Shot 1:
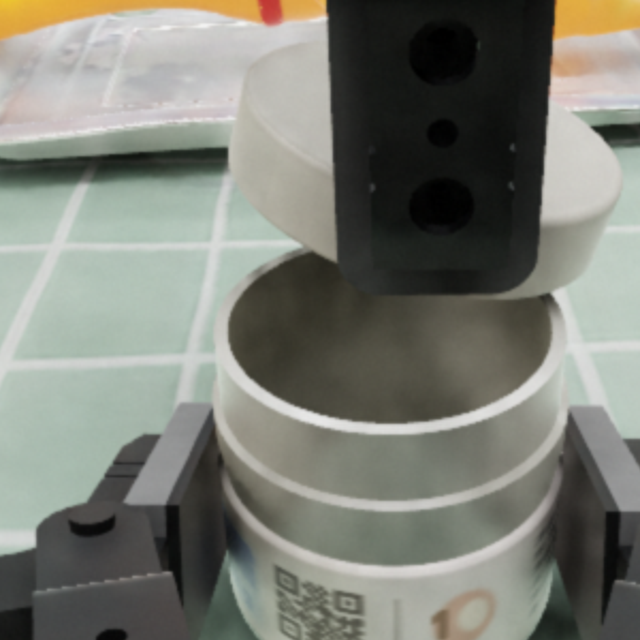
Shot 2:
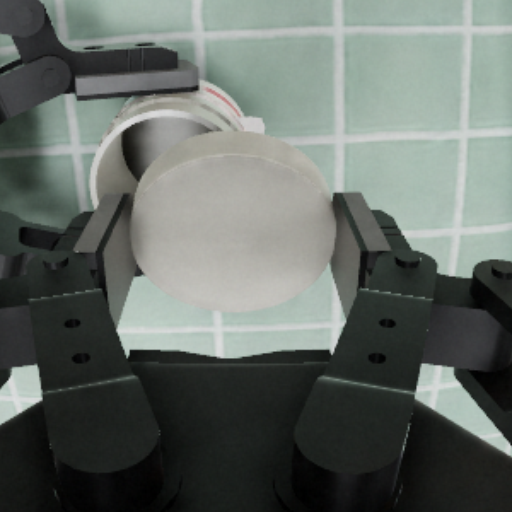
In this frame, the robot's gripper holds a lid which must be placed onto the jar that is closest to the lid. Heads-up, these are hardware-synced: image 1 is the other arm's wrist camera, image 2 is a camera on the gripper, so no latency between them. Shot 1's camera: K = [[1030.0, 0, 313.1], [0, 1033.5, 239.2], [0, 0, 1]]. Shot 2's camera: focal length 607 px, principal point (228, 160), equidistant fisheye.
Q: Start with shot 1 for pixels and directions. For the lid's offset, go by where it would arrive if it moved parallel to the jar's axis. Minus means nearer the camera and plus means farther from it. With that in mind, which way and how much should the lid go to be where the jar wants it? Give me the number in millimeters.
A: -18.0 mm
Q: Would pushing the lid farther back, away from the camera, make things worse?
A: Yes
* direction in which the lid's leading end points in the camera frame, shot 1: [-0.22, 0.84, 0.50]
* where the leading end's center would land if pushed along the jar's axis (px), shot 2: (232, 201)
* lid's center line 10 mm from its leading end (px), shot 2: (232, 239)
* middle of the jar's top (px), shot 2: (169, 189)
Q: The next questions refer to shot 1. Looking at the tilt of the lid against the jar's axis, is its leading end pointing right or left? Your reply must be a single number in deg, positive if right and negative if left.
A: -15
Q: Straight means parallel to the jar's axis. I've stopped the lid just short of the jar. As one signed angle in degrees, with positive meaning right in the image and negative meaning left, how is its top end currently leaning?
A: 15°
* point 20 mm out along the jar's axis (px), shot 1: (386, 182)
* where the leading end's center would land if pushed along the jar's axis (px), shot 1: (412, 250)
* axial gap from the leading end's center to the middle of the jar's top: 9.8 mm
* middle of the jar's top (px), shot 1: (387, 319)
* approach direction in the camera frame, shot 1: [0.04, 0.87, 0.49]
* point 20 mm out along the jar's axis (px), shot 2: (161, 217)
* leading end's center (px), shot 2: (233, 215)
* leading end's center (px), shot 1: (412, 189)
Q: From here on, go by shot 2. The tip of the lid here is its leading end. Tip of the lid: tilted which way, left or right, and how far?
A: 2° to the left
